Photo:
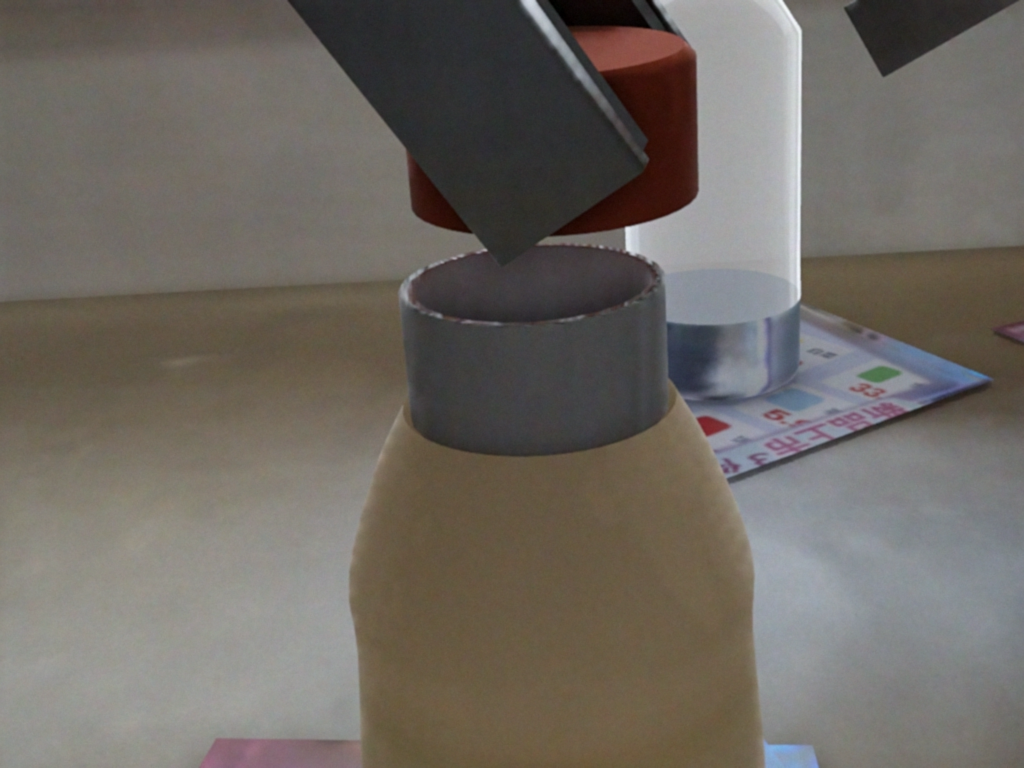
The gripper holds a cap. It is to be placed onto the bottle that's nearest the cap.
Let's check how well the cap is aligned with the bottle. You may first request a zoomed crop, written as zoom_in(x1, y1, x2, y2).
zoom_in(280, 0, 780, 500)
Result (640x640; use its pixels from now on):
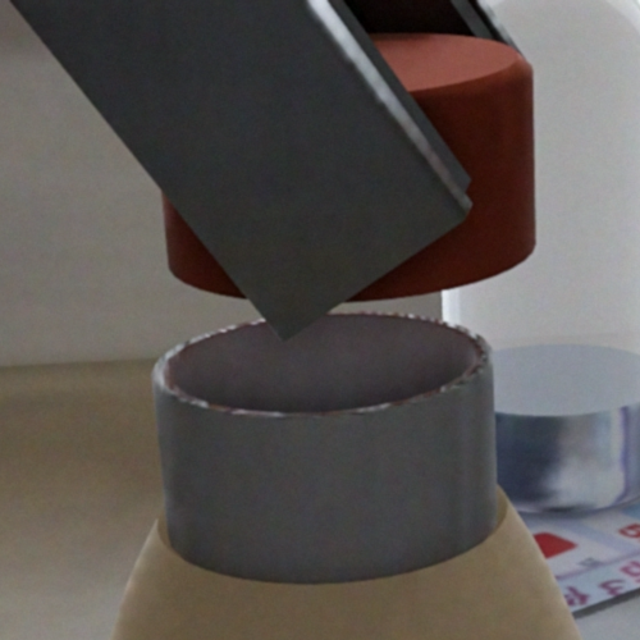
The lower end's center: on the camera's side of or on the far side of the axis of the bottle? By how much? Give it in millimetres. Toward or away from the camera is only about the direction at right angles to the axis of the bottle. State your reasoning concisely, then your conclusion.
Lower end at (350, 249), bottle at (321, 360)
Gap along the axis ≈ 8.8 mm
Pushed straight on, it lands at (355, 326)
Its miss has a component of 32.0 px away from the camera
Scale that way ≈ 2.84 px/mm
Offset = 32.0 / 2.84 = 11.3 mm
Answer: Far side, 11.3 mm
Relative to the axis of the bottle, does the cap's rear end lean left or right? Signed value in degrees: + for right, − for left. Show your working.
Lower end at (350, 249)
10 mm back along its center line: (346, 158)
If it were straight, that would be at (345, 158)
The difference has a component of 0.4 px right
At about 9.37 px/mm, that's 0.4 / 9.37 = 0.0 mm
Its rear end leans asin(0.0 / 10) = 0° that way
Answer: 0
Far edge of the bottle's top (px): (319, 310)
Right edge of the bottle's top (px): (494, 349)
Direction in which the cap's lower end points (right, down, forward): [0.06, 0.92, 0.38]
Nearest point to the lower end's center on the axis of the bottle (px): (316, 279)
